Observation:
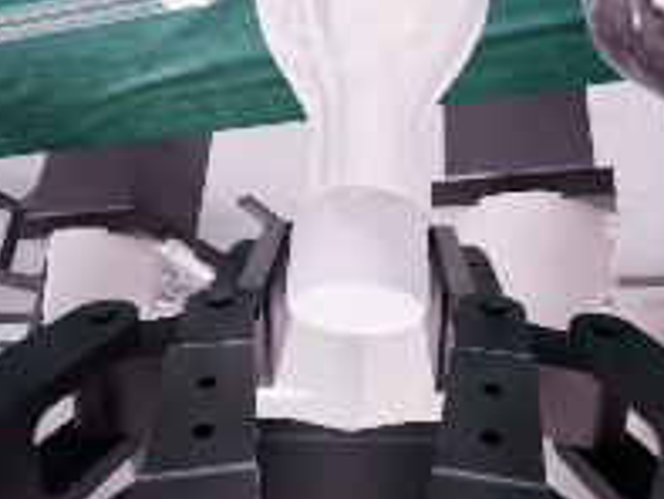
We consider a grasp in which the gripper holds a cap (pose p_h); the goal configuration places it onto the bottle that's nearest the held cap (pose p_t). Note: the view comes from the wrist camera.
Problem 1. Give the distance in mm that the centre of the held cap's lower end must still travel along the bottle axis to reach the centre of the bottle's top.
5.3 mm
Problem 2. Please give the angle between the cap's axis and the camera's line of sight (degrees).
61
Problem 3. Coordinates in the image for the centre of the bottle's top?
(362, 203)
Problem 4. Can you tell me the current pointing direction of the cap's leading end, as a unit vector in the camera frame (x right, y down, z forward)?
[0.02, -0.82, 0.57]
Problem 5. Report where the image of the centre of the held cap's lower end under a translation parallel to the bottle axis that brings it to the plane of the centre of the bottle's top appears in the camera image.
(361, 202)
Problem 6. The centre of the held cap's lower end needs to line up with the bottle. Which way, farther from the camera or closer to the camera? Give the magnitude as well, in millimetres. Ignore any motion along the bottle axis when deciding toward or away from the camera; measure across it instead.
Can't tell exactly from this view: probably between 1.0 mm closer and 9.0 mm farther. A closer look or another angle would help.
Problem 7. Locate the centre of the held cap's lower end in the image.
(360, 223)
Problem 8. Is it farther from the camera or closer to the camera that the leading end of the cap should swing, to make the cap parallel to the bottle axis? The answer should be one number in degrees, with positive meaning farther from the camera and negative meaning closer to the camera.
-10
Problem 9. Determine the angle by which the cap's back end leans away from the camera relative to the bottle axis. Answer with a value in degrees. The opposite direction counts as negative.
-10
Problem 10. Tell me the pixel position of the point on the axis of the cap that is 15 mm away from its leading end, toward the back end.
(358, 281)
